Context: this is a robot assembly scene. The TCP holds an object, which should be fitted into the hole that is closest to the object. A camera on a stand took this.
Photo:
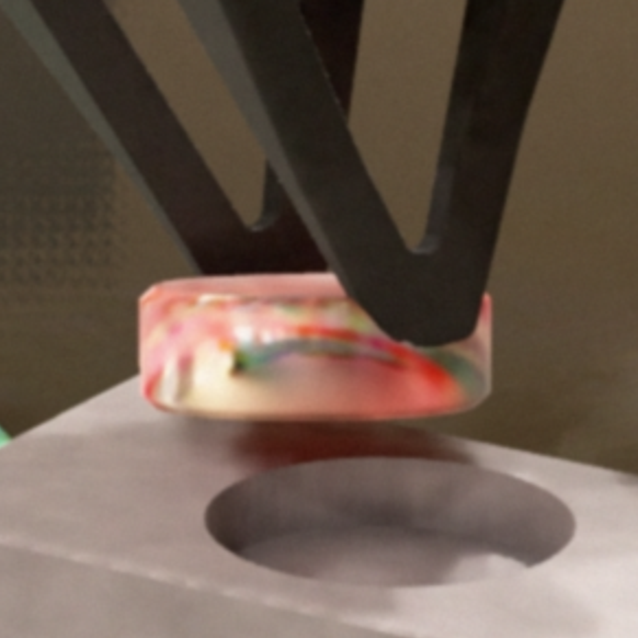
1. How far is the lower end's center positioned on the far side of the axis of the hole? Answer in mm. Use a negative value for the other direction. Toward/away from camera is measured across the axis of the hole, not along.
24

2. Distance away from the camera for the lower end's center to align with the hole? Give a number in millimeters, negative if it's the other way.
-24

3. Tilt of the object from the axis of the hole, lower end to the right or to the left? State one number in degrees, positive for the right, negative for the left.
1.4

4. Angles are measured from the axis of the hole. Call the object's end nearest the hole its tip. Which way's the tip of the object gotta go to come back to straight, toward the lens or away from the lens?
Away

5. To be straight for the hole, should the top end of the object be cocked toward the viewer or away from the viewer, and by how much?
Toward the viewer, 13.9°

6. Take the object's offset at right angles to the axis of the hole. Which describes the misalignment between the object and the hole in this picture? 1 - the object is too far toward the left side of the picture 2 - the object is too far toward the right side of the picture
1

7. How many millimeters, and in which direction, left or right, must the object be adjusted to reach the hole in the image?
11 mm, right

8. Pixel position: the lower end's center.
[315, 405]

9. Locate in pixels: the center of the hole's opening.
[390, 520]

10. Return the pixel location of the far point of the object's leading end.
[317, 389]

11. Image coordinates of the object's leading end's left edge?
[143, 406]

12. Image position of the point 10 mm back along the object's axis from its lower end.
[315, 338]

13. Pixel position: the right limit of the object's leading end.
[486, 405]

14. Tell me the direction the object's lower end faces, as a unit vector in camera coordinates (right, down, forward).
[0.00, 0.99, 0.11]

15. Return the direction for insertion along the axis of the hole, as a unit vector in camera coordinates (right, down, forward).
[-0.03, 0.94, 0.34]

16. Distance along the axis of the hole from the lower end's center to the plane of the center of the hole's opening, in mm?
9 mm

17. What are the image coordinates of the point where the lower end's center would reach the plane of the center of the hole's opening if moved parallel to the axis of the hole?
[314, 464]

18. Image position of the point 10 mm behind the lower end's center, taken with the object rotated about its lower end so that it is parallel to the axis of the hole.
[316, 342]
